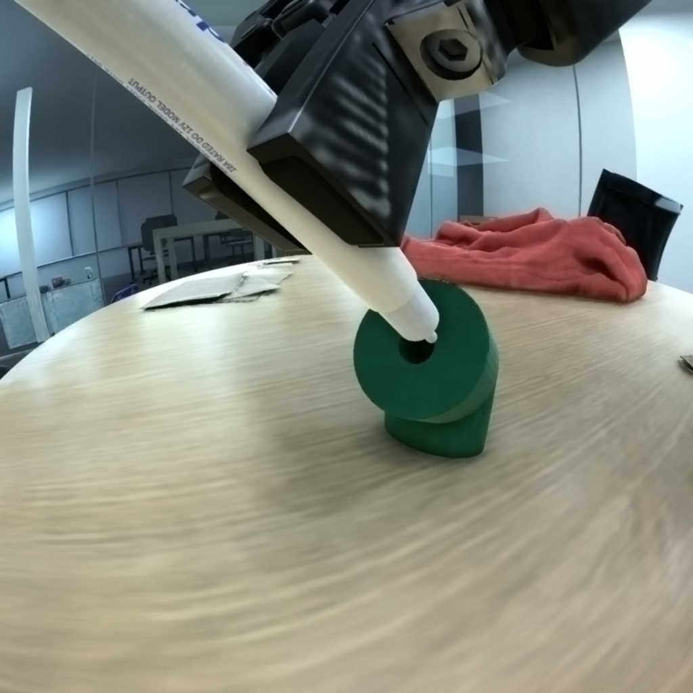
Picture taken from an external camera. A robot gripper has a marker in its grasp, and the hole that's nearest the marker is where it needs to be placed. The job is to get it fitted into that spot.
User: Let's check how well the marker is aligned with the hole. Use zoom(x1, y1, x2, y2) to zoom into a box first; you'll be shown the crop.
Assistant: zoom(350, 250, 520, 420)
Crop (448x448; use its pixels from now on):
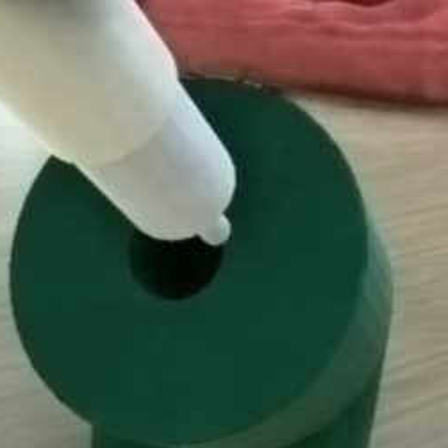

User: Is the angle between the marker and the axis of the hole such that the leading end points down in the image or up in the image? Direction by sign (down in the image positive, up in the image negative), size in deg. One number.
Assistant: 7.9

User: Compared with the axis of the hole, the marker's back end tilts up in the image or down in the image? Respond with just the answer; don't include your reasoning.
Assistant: Up
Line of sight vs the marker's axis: 30.1 degrees
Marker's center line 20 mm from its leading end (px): (133, 129)
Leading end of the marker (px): (219, 235)
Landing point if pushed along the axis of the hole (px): (240, 255)

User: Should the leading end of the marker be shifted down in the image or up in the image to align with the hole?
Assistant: Up

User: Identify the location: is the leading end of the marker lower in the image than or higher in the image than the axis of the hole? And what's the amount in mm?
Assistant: 1.5 mm lower
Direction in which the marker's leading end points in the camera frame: [0.52, 0.37, 0.77]
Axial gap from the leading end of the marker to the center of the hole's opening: 7.1 mm
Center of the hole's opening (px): (174, 250)
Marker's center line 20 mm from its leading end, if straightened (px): (138, 162)

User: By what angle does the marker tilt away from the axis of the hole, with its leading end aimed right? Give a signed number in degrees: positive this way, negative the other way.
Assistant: 0.9

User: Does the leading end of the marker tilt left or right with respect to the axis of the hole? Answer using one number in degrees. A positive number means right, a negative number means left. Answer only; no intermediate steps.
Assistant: 0.9
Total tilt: 7.9 degrees
